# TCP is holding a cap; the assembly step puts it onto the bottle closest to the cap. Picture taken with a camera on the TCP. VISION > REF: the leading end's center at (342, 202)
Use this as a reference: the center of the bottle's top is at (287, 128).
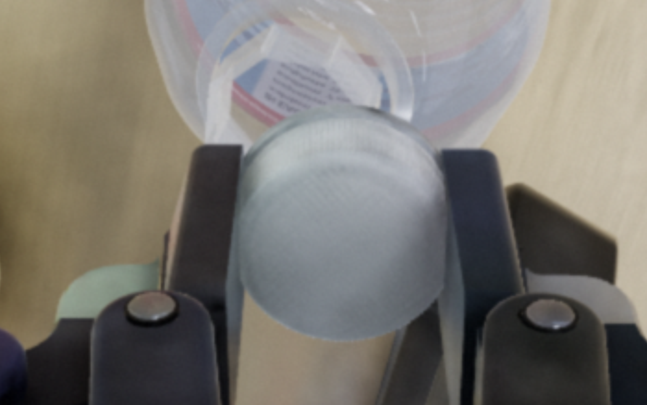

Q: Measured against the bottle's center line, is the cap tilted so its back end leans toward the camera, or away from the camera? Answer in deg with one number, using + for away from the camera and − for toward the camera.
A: -4

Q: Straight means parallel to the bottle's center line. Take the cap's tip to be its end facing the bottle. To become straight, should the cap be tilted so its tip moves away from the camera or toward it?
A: It should be tilted so its tip moves toward the camera.

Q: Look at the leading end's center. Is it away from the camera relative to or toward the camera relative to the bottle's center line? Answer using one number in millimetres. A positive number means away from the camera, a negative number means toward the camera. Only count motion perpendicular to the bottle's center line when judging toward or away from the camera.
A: +4.8

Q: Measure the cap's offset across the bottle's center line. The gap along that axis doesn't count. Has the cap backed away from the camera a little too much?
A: Yes

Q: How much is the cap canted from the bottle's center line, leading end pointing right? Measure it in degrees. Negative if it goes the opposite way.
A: -10

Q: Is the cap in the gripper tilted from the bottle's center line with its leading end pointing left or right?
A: left
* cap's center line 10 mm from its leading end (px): (343, 242)
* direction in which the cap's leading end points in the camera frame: [0.01, -0.42, 0.91]
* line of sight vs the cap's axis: 29°
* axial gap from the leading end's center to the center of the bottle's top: 4.4 mm
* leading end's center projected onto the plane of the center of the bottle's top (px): (348, 186)
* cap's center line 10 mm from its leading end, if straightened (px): (329, 242)
